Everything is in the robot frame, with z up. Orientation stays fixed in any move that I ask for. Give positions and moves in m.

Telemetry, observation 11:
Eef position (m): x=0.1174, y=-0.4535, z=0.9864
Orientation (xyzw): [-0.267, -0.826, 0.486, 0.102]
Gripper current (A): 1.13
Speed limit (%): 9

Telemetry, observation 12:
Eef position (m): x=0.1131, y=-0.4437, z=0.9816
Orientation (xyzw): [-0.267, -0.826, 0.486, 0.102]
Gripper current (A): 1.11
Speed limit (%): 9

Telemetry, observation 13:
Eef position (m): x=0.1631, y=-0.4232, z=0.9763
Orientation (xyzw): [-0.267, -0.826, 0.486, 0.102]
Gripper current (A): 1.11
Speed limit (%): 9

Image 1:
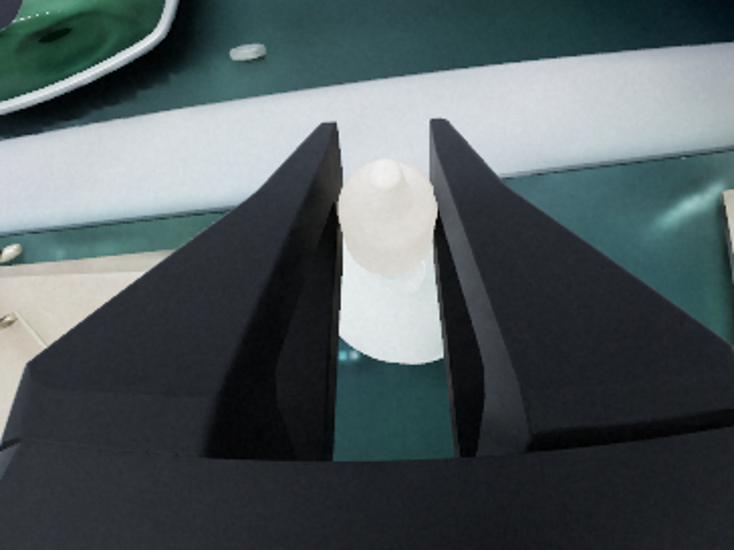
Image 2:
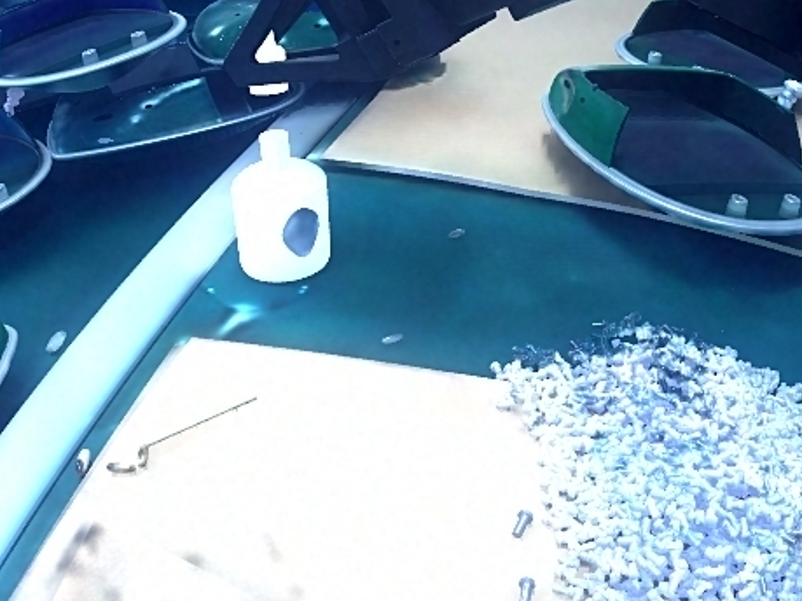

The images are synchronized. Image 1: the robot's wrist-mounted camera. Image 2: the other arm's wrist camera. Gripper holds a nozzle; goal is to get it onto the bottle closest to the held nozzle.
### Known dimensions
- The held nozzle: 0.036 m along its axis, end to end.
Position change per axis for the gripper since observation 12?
x=0.0500, y=0.0205, z=-0.0053
